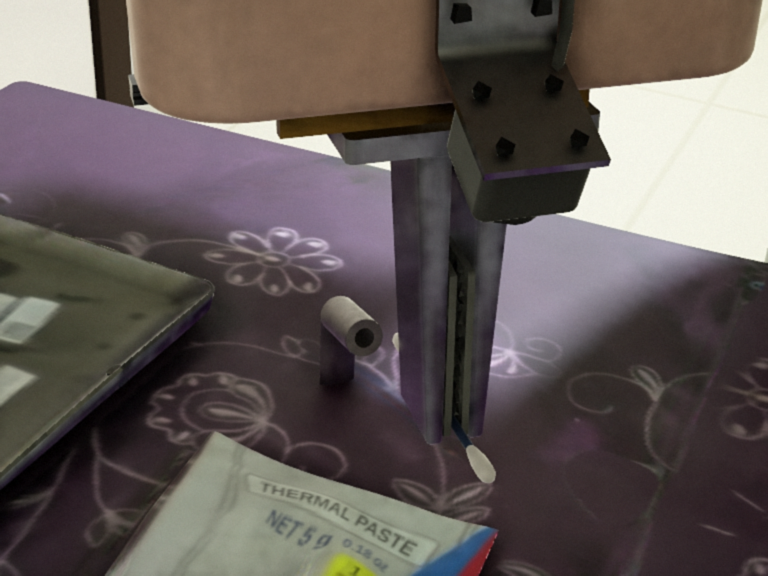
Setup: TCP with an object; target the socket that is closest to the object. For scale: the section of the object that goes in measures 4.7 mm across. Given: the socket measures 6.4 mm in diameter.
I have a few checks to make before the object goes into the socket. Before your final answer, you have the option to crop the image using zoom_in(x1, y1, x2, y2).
zoom_in(320, 270, 420, 370)
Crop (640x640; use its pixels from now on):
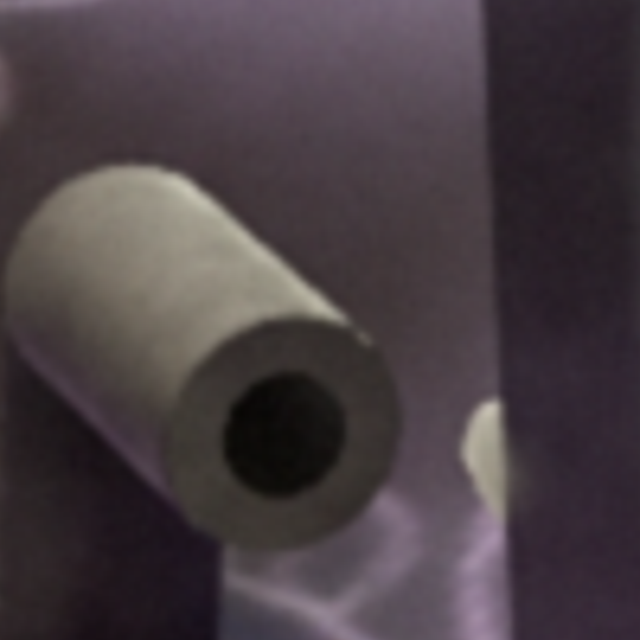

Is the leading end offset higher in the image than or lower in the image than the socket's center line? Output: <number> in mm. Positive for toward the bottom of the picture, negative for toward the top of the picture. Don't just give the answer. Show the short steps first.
Leading end at [492, 420], socket at [284, 435]
Gap along the axis ≈ 16.6 mm
Pushed straight in, it lands at [370, 313]
Its miss has a component of 111.4 px toward the top of the picture
Scale that way ≈ 19.61 px/mm
Offset = 111.4 / 19.61 = 5.7 mm
Answer: -5.7

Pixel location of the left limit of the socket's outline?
[221, 443]

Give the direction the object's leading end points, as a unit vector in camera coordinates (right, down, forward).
[-0.28, -0.41, 0.87]
